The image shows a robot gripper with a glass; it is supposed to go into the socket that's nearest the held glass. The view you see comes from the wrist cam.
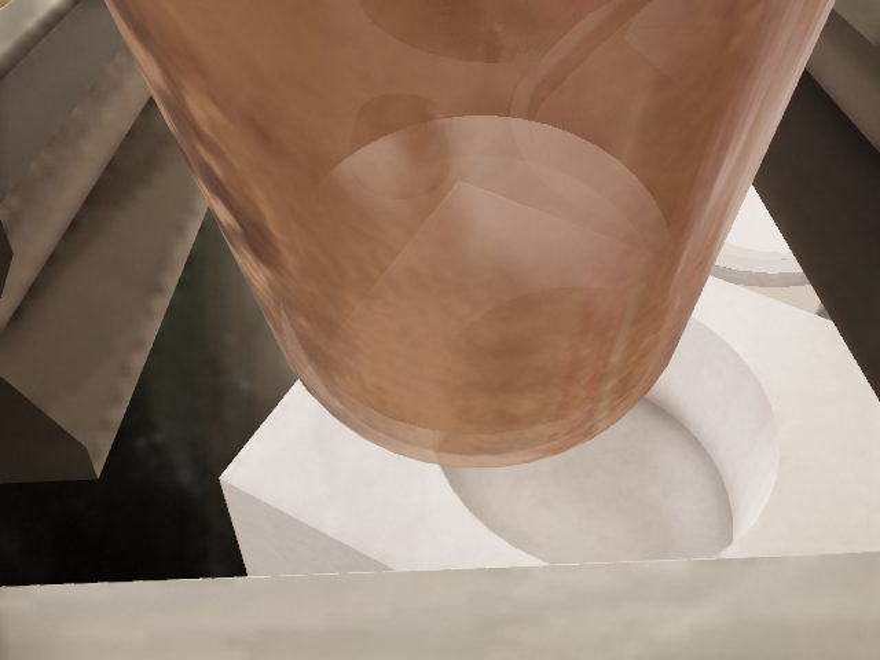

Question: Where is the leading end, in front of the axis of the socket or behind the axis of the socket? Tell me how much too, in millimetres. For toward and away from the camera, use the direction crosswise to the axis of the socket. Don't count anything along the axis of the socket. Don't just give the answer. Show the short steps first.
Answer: Leading end at (477, 290), socket at (602, 414)
Gap along the axis ≈ 36.4 mm
Pushed straight in, it lands at (464, 445)
Its miss has a component of 56.0 px toward the viewer
Scale that way ≈ 5.17 px/mm
Offset = 56.0 / 5.17 = 10.8 mm
Final answer: in front, 10.8 mm
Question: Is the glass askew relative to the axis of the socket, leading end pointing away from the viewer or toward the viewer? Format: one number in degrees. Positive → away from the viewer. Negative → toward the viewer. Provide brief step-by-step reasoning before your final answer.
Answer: Leading end at (477, 290)
30 mm back along its center line: (474, 120)
If it were straight, that would be at (494, 95)
The difference has a component of 25.6 px toward the viewer
At about 6.11 px/mm, that's 25.6 / 6.11 = 4.2 mm
Its back end leans asin(4.2 / 30) = 8° that way, so its leading end points away from the viewer
Final answer: 8
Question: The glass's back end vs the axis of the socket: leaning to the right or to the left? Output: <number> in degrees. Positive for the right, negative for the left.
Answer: -2
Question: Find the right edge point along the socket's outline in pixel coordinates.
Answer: (779, 448)
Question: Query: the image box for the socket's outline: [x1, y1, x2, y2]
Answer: [429, 286, 778, 576]
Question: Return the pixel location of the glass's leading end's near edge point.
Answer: (436, 469)
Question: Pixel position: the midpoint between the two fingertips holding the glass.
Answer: (467, 30)
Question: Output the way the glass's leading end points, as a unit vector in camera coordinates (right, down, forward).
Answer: [0.05, 0.54, 0.84]
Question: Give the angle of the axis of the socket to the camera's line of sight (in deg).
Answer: 36°
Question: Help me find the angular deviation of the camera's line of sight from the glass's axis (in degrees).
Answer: 35°
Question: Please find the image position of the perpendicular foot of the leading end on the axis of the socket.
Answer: (645, 258)
